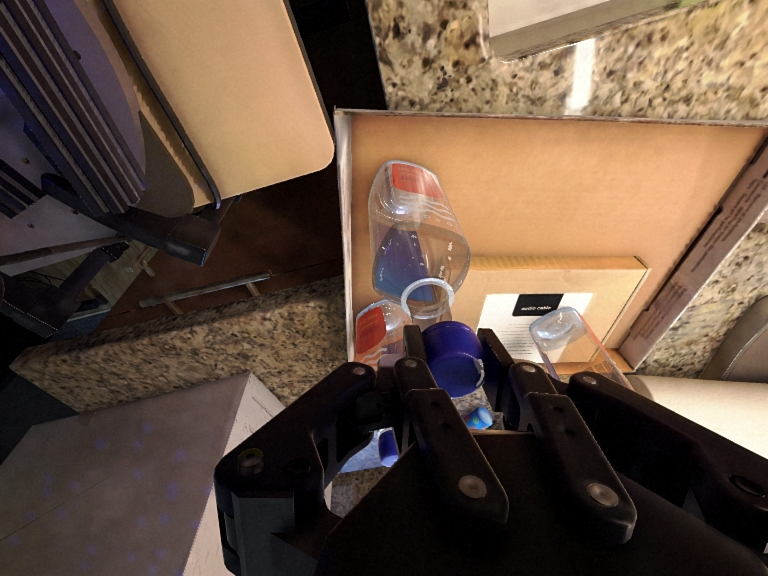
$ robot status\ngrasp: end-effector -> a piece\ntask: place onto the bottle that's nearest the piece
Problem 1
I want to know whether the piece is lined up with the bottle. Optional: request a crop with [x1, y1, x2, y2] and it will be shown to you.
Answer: [370, 220, 590, 440]
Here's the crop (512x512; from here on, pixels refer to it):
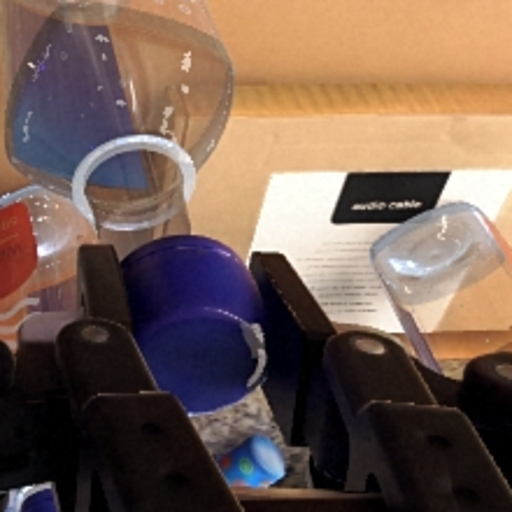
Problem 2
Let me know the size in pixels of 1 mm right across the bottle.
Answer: 4.0
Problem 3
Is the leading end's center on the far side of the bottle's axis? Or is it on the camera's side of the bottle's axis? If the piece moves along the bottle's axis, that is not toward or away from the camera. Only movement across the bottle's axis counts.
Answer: camera's side
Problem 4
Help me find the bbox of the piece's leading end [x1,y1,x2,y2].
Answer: [107, 231, 250, 342]
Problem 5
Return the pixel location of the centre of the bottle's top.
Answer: [145, 235]
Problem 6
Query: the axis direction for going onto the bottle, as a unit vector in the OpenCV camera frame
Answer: [-0.06, -0.64, 0.77]
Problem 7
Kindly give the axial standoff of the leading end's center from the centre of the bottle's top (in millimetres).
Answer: 31.8 mm
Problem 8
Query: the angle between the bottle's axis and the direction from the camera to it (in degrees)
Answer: 46°
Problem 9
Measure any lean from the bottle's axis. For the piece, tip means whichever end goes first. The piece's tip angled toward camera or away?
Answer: away
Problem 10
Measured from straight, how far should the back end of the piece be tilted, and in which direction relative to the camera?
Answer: 9°, away from the camera
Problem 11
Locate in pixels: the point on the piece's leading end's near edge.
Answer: [165, 233]
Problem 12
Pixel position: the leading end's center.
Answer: [178, 289]
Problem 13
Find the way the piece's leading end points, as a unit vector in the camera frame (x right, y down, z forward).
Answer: [0.00, -0.52, 0.85]
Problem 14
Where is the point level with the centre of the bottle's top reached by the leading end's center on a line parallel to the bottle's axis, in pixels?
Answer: [151, 186]
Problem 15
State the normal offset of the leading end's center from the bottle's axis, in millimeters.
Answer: 16.2 mm
